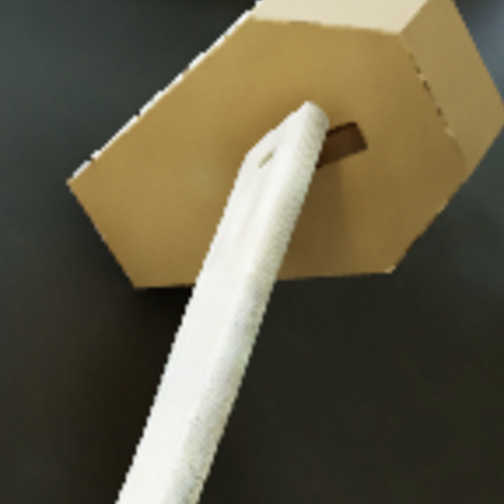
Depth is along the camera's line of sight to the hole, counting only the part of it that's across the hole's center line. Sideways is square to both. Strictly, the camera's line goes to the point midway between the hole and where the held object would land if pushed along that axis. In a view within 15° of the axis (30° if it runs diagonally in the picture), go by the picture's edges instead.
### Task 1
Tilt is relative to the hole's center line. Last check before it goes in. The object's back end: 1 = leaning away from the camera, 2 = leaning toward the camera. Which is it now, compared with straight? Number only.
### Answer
2

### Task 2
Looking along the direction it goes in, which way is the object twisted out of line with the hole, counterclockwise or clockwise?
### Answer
It's twisted 12.8° counterclockwise out of line.

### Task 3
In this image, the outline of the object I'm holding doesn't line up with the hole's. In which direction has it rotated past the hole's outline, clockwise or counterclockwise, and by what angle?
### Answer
Counterclockwise, 12.8°.

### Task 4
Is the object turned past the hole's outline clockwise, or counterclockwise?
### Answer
counterclockwise

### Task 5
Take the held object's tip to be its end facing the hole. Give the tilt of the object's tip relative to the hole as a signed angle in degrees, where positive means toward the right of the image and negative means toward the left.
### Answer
-9.7°

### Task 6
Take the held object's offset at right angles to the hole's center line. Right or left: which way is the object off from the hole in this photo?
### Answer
It's off to the left.

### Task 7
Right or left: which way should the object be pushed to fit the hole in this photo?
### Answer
It should be pushed to the right.
